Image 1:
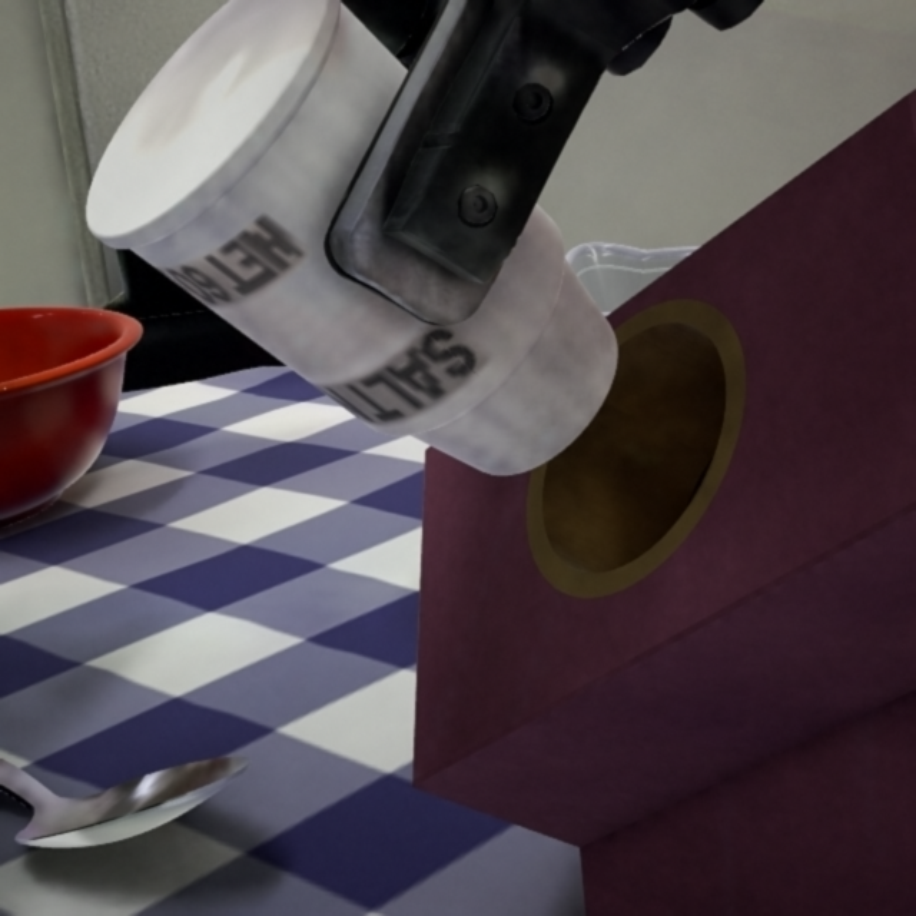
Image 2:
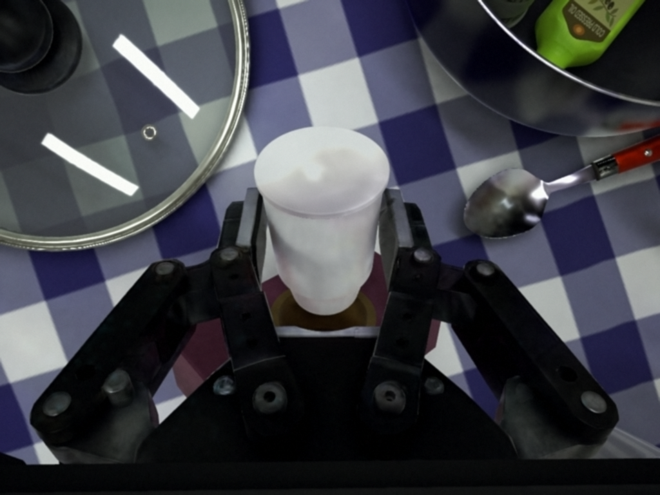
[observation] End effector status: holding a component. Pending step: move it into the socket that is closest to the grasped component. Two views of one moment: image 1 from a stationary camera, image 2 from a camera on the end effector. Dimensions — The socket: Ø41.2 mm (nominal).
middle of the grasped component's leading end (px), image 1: (549, 401)
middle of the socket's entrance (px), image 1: (629, 446)
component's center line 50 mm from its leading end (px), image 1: (313, 194)
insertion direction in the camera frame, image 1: [0.78, 0.37, 0.49]
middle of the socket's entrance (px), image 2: (322, 315)
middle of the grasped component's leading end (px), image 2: (325, 290)
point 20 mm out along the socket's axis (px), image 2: (323, 282)
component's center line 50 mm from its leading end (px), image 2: (323, 209)
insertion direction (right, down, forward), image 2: [-0.02, 0.80, 0.60]
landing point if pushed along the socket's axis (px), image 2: (324, 315)
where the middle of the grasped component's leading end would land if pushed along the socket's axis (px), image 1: (627, 441)
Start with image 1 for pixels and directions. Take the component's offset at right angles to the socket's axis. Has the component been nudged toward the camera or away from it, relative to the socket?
Away from it
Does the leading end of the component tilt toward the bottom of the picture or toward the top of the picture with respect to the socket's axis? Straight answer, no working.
down
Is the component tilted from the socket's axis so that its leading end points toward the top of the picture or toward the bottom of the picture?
down
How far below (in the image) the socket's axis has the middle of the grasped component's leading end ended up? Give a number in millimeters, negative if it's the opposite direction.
-0.5
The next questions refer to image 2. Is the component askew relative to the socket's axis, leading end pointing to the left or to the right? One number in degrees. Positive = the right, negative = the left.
2
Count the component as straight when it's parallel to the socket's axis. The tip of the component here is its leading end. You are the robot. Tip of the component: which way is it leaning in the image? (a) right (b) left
a
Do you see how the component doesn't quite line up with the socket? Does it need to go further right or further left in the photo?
It needs to go further left.
